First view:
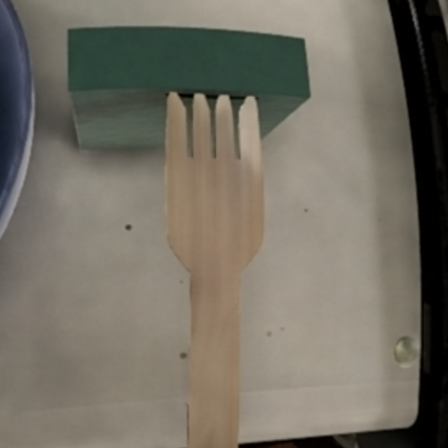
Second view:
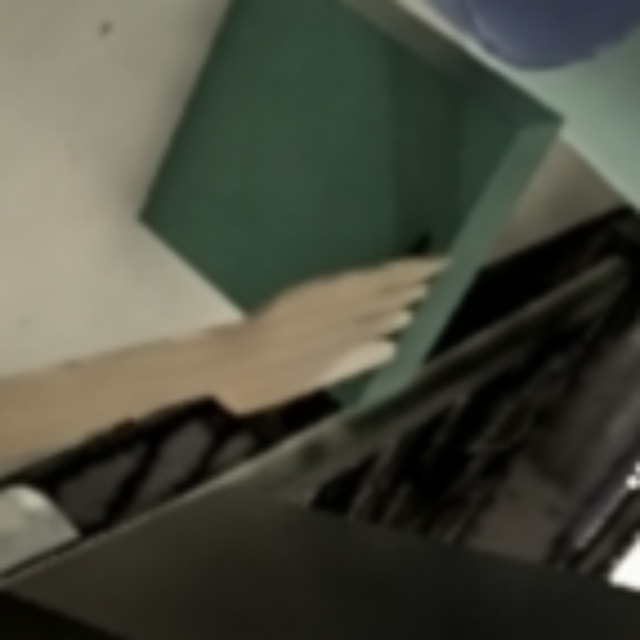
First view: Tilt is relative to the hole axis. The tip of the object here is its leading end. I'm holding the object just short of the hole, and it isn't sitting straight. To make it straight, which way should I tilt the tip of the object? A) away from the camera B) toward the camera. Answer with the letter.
A
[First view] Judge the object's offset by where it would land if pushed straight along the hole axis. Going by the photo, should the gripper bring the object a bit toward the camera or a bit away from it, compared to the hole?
A bit away from the camera, 7 mm.
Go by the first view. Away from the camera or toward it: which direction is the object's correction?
Away from the camera.
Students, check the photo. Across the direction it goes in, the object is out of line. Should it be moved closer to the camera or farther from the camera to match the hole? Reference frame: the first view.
Farther
